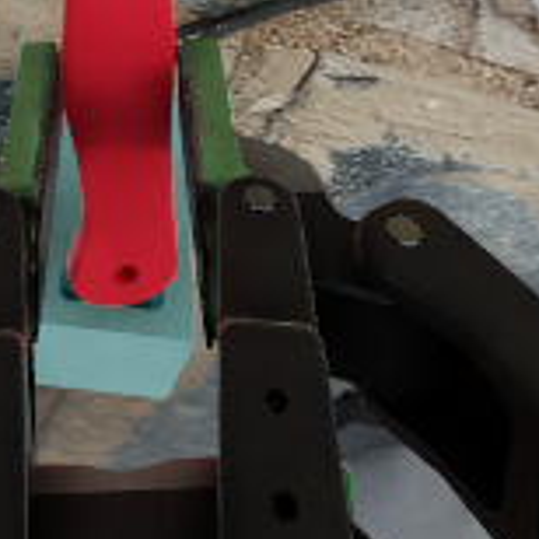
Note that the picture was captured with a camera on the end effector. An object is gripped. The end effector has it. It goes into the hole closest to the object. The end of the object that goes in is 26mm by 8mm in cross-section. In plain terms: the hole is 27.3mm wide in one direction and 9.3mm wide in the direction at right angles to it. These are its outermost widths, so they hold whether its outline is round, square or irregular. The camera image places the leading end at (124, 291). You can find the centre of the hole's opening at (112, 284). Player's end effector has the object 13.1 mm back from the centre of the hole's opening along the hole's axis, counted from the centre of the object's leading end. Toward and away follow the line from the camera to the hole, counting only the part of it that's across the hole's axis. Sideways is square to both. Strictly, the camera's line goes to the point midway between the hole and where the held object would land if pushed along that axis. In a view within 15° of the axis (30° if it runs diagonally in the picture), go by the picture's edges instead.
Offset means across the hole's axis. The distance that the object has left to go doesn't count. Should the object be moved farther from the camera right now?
Yes

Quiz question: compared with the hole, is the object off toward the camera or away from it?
Toward it

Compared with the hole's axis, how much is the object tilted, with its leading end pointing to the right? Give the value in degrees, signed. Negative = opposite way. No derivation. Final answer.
13.2

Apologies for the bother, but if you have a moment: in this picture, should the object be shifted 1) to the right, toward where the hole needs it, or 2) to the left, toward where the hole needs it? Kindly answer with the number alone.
2

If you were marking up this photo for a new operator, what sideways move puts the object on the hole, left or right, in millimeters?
Left, 3.3 mm

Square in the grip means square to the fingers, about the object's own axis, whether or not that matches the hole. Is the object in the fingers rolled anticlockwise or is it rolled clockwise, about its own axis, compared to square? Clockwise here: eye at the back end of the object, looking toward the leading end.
Anticlockwise

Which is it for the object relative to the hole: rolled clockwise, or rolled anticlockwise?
Anticlockwise

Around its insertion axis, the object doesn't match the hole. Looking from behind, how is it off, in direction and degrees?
Counter-clockwise by 9.3°

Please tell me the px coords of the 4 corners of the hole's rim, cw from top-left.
(62, 258), (163, 271), (164, 311), (58, 298)

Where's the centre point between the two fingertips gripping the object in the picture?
(120, 90)

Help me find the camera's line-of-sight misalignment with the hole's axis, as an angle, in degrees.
25.6 degrees

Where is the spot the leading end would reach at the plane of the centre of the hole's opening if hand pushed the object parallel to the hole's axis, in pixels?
(114, 316)

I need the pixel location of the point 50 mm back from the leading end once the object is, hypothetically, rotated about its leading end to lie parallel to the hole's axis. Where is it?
(170, 177)
